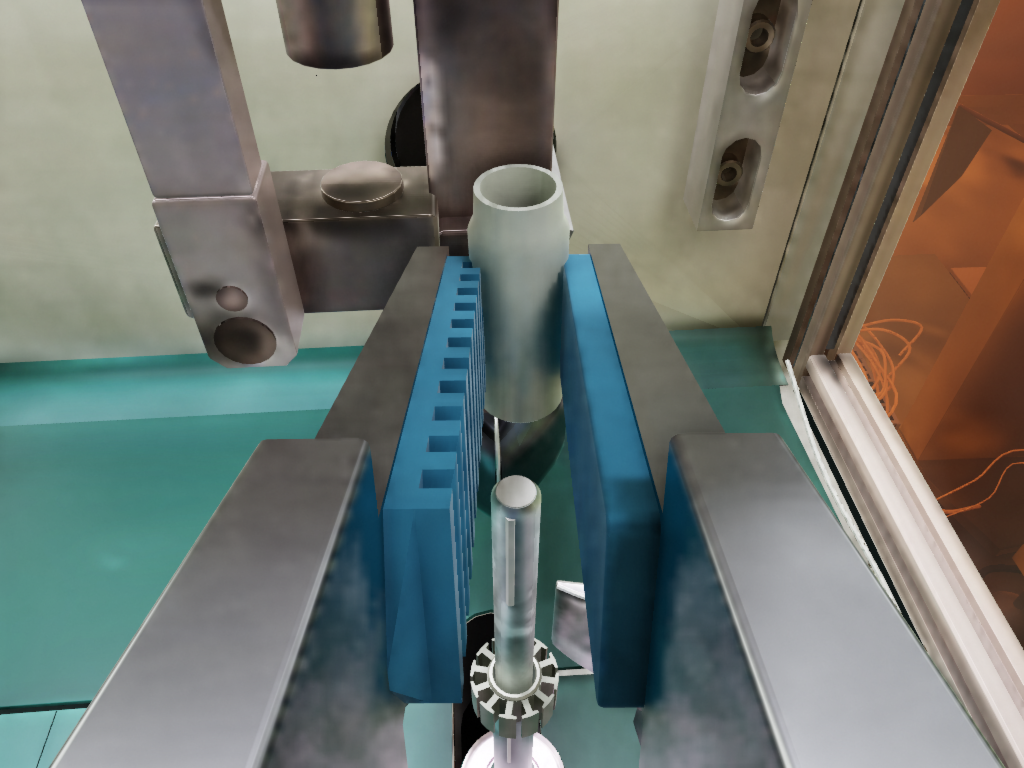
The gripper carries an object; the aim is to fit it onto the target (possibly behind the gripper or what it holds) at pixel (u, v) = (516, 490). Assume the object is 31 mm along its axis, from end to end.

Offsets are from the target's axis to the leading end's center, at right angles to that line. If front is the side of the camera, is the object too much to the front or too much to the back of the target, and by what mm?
Too much to the back, 2.2 mm.
